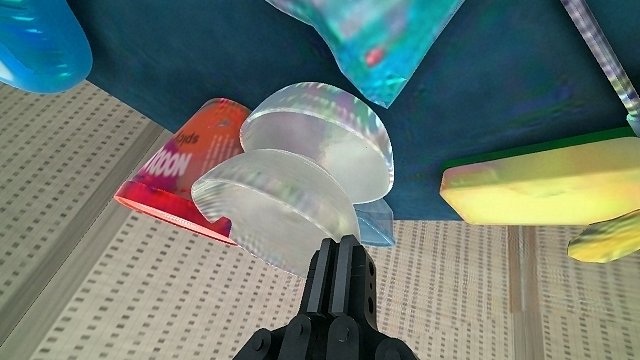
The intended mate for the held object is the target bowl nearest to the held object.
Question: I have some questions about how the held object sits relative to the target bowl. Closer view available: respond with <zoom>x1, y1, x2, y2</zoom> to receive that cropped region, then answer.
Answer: <zoom>140, 0, 460, 320</zoom>
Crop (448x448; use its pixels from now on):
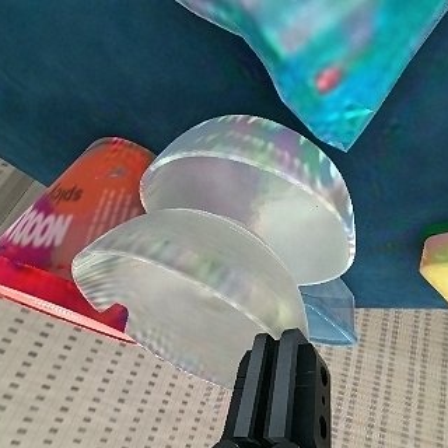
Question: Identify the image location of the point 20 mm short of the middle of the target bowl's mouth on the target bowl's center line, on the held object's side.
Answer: x=230, y=266
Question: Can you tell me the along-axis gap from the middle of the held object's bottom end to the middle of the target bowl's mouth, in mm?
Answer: 7.3 mm
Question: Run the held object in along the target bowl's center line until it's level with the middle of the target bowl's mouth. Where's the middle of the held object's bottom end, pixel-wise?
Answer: x=236, y=241
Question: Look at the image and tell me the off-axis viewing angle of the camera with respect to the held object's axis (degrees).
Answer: 56 degrees
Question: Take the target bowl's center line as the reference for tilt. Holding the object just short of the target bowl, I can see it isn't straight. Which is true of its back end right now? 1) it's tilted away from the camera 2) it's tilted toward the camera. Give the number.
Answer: 2
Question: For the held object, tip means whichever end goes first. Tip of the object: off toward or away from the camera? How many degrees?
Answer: Away, 11°
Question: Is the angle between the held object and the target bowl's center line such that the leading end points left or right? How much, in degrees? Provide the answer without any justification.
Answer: Right, 9 degrees
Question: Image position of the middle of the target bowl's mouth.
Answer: x=242, y=235
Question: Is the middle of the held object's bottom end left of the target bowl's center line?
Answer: Yes
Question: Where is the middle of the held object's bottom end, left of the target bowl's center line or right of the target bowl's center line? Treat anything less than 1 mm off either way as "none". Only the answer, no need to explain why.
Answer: Left
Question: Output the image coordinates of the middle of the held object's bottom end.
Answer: x=232, y=252
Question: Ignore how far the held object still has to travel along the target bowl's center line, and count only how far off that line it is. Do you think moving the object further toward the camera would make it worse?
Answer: No
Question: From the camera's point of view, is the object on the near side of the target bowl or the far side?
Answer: The far side.
